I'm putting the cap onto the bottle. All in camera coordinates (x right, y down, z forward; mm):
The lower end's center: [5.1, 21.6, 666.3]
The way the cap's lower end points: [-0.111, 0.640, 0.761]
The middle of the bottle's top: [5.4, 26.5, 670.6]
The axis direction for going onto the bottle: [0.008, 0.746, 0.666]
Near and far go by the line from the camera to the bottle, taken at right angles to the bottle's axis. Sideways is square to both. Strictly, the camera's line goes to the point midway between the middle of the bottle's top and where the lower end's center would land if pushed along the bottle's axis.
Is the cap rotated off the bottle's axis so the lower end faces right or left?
Left

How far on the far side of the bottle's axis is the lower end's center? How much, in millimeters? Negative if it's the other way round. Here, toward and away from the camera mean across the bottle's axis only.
0.1

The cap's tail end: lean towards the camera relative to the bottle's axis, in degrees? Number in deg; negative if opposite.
8.1
